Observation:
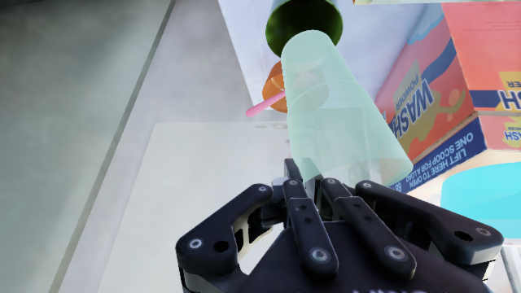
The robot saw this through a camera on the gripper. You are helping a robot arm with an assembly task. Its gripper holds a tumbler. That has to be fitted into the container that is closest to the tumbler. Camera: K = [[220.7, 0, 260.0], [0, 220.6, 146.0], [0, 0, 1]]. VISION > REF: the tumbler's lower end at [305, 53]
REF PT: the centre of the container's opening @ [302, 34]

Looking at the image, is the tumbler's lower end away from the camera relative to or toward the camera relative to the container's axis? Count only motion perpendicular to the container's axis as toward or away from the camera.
Away

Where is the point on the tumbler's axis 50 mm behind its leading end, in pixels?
[317, 87]

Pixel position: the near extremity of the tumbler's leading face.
[305, 29]

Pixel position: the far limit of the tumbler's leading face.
[305, 72]

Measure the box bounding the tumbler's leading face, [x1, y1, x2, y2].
[280, 29, 331, 73]

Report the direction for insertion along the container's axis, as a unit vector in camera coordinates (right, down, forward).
[0.10, -0.91, 0.41]

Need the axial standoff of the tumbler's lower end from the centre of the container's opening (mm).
14.0 mm

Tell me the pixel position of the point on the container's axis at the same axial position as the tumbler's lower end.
[302, 44]

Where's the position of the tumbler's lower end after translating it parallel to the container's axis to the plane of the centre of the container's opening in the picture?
[305, 43]
